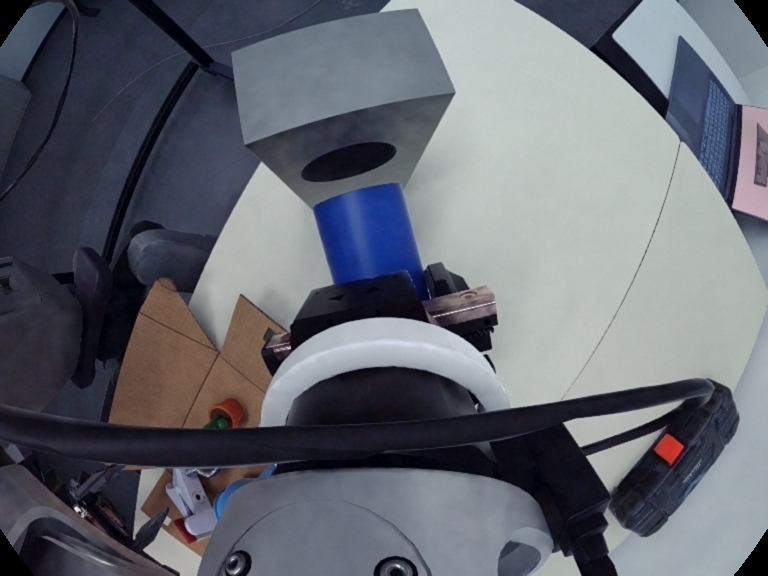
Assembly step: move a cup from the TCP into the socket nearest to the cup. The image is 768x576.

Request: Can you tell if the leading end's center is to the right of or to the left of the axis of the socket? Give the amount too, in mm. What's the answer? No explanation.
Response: left, 1 mm
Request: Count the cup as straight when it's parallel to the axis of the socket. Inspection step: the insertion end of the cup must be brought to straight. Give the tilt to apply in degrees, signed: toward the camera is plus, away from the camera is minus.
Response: -5°
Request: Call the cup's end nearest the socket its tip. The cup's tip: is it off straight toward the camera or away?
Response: Toward, by 5°.
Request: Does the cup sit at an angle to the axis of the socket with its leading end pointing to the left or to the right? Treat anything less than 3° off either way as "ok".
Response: ok
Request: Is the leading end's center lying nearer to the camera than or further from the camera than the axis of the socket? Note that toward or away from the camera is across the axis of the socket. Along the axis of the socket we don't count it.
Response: further
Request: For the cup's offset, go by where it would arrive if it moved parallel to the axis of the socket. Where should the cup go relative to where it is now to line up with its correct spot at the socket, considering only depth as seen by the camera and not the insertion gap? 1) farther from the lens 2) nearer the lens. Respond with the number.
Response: 2
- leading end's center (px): [356, 196]
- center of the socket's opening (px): [349, 163]
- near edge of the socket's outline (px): [344, 146]
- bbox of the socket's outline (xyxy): [301, 142, 396, 181]
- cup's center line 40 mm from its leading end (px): [375, 266]
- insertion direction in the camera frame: [-0.27, -0.96, -0.09]
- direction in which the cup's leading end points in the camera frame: [-0.25, -0.95, -0.18]
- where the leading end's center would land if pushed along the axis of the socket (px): [348, 166]
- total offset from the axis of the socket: 5 mm
